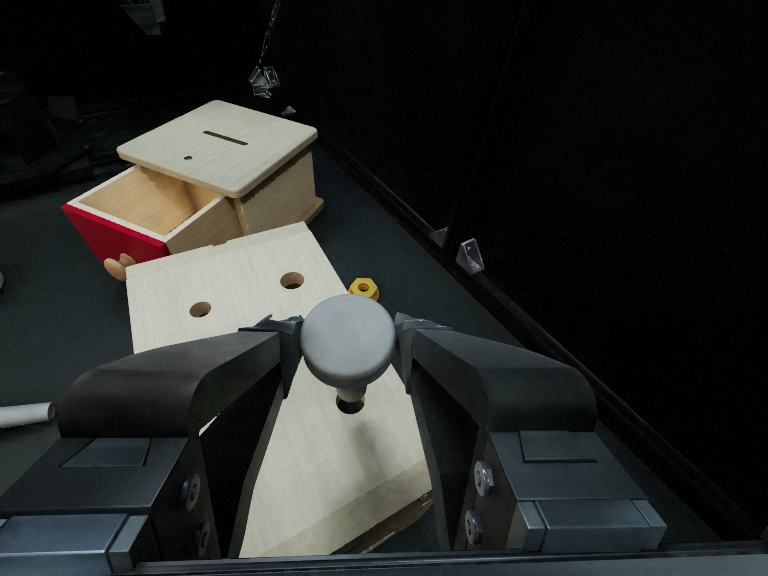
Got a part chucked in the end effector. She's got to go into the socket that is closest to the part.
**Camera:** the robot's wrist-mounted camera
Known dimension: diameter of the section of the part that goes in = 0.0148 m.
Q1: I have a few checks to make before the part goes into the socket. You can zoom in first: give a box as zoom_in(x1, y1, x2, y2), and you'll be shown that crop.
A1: zoom_in(270, 310, 450, 490)
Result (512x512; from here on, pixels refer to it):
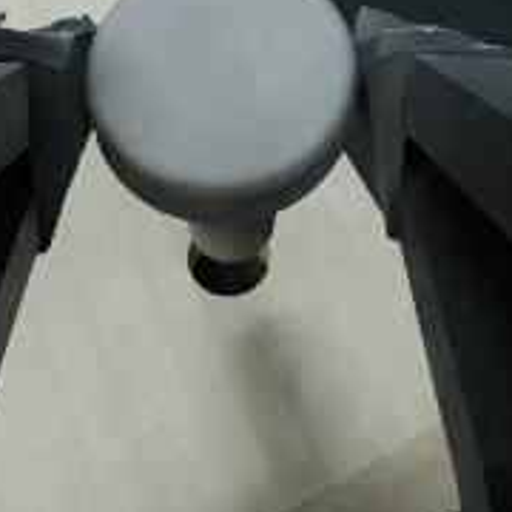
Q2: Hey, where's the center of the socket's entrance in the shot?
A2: [229, 255]
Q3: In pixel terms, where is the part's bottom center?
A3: [231, 220]
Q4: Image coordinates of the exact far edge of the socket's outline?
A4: [229, 216]
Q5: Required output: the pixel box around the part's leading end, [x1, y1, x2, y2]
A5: [188, 179, 275, 263]
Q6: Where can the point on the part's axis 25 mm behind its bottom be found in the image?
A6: [228, 159]
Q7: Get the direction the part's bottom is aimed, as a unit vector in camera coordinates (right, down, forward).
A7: [-0.05, 0.58, 0.81]
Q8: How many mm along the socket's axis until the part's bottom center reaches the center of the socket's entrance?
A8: 23.7 mm
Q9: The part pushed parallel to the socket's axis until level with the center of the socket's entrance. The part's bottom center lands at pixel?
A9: [230, 277]
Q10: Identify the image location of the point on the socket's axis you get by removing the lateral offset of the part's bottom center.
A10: [230, 197]
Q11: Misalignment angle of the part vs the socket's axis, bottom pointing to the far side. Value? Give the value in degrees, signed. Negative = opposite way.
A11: 5
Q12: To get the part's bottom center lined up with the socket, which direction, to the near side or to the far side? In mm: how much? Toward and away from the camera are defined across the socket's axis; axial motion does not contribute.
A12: 4.2 mm to the far side
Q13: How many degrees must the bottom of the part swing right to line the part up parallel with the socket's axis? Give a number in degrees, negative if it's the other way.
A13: -1
